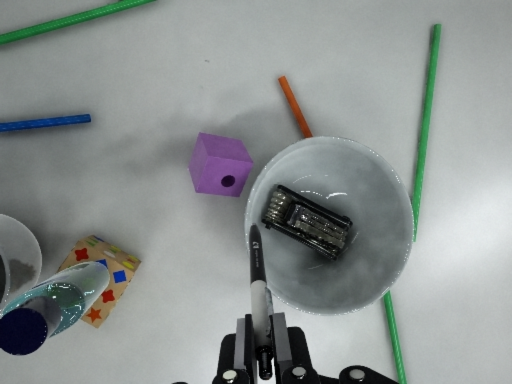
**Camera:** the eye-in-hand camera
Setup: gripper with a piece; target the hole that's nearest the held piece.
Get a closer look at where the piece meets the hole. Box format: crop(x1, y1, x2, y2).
crop(160, 140, 290, 270)
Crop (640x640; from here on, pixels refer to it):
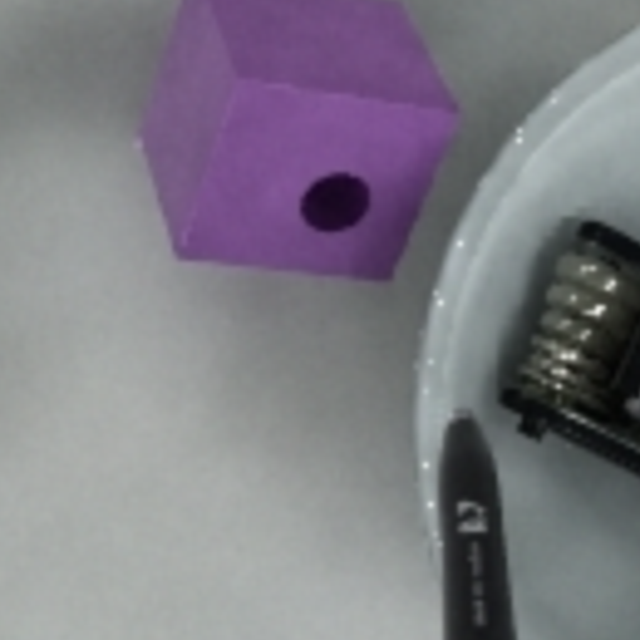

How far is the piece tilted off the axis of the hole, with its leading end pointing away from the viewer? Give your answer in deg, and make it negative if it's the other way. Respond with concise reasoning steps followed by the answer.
If it were straight, the piece would be seen about 47° from end-on
It's seen about 26° from end-on
Its back end leans 47 - 26 = 21° toward the viewer, so its leading end points away from the viewer
Final answer: +21

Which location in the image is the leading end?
(462, 416)

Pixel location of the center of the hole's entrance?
(335, 203)

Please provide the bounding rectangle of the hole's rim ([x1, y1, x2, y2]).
[300, 173, 370, 232]

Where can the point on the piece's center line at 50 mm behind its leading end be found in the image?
(476, 594)

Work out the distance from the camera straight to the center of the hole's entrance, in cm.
31.9 cm

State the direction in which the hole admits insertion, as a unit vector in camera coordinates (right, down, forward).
[-0.30, -0.61, 0.74]

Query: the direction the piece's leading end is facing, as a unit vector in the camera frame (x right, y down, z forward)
[-0.04, -0.36, 0.93]

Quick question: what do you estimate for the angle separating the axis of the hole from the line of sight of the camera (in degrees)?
39 deg

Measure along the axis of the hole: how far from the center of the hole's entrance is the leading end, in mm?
56.9 mm

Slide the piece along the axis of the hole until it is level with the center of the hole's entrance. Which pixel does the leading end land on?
(364, 195)
